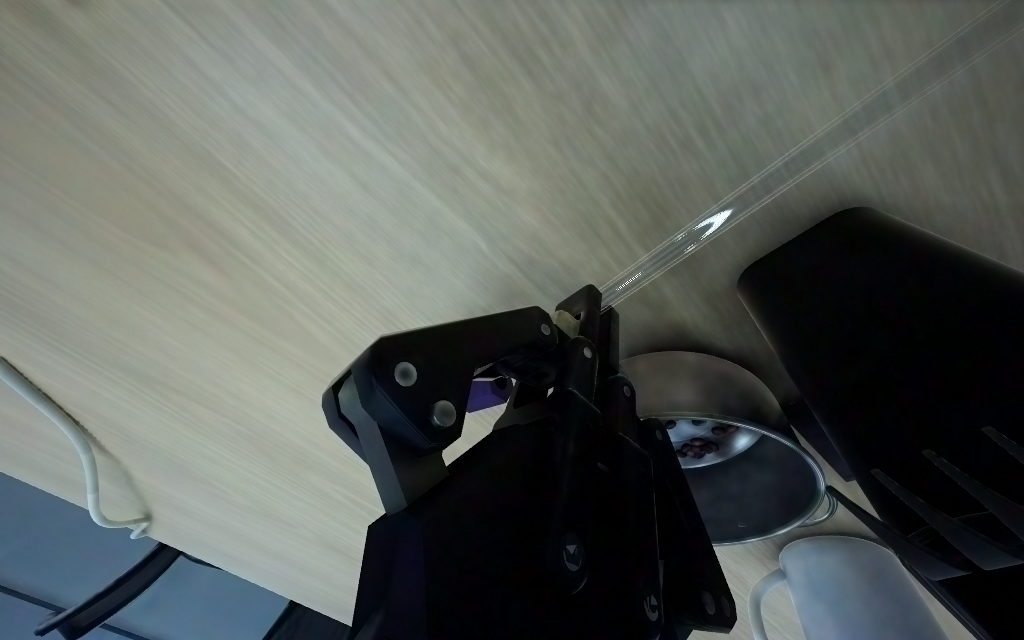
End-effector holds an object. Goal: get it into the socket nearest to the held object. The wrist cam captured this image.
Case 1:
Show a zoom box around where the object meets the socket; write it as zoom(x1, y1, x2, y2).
zoom(450, 310, 550, 410)
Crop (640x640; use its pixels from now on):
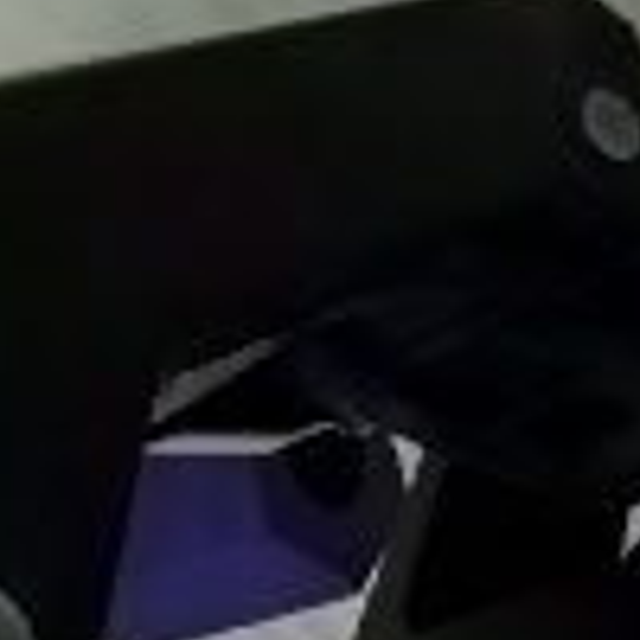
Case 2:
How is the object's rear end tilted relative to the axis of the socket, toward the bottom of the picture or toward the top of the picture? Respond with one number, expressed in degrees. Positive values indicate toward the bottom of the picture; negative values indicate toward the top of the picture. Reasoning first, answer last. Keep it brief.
Leading end at (334, 384)
10 mm back along its center line: (421, 323)
If it were straight, that would be at (437, 350)
The difference has a component of 30.1 px toward the top of the picture
At about 12.84 px/mm, that's 30.1 / 12.84 = 2.3 mm
Its rear end leans asin(2.3 / 10) = 13° that way, so its leading end points toward the bottom of the picture
Answer: -13
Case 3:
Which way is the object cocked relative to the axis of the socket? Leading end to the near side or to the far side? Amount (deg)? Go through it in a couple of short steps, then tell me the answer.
If it were straight, the object would be seen about 58° from end-on
It's seen about 55° from end-on
Its rear end leans 58 - 55 = 3° to the near side, so its leading end points to the far side
Answer: Far side, 3 degrees
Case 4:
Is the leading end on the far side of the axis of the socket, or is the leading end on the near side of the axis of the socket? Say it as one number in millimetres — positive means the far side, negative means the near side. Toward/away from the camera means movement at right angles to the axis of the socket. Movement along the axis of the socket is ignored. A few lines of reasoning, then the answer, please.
Leading end at (334, 384), socket at (322, 438)
Gap along the axis ≈ 2.0 mm
Pushed straight in, it lands at (315, 390)
Its miss has a component of 7.4 px to the far side
Scale that way ≈ 6.67 px/mm
Offset = 7.4 / 6.67 = 1.1 mm
Answer: 1.1
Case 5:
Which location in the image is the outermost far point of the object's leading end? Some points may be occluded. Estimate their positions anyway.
(366, 373)
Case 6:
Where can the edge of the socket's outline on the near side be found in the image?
(283, 452)
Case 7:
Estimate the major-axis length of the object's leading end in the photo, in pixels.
118 px
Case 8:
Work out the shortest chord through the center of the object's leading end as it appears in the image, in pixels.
67 px
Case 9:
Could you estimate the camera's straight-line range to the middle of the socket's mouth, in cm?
17.8 cm
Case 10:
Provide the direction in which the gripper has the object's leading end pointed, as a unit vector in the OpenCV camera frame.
[-0.69, 0.54, 0.47]
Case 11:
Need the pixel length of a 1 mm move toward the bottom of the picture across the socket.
12.6
